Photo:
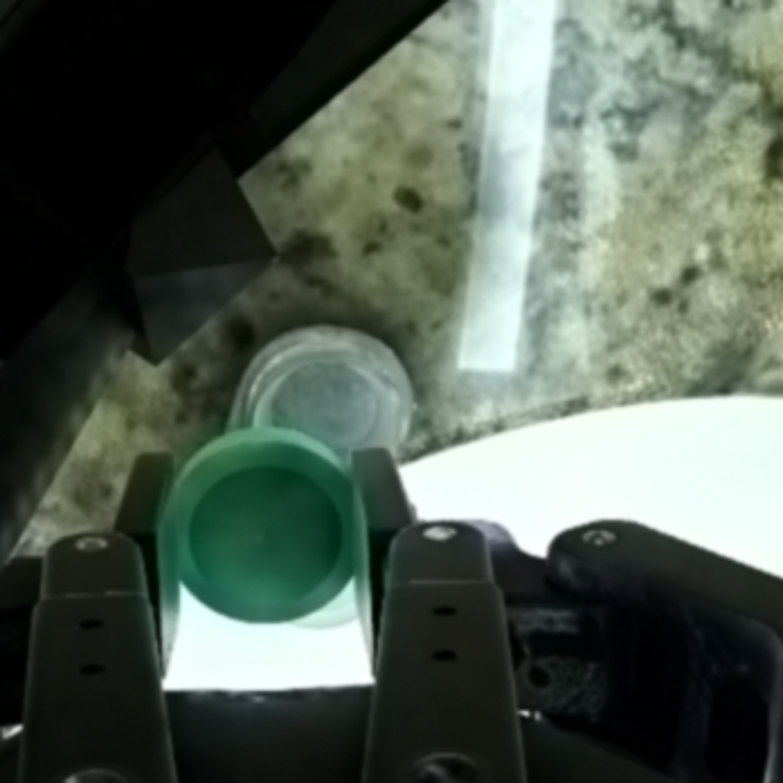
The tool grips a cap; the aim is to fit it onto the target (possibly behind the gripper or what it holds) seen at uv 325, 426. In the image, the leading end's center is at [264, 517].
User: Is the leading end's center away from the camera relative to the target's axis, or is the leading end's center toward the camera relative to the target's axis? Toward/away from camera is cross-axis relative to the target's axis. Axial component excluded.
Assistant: away

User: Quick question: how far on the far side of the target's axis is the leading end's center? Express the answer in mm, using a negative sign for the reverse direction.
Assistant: 7.8

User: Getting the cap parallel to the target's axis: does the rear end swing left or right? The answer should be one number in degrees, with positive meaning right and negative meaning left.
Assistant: -1.4

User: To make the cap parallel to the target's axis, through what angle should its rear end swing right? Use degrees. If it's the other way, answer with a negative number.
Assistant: -1.4

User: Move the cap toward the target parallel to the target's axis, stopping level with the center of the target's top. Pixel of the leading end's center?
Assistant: [265, 468]

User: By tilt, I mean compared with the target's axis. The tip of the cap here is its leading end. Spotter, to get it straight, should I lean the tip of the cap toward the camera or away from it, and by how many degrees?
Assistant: Toward the camera, 11.0°

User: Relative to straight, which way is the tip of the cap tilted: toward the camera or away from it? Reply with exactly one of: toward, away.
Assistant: away

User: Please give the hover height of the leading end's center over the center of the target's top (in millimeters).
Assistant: 16.0 mm
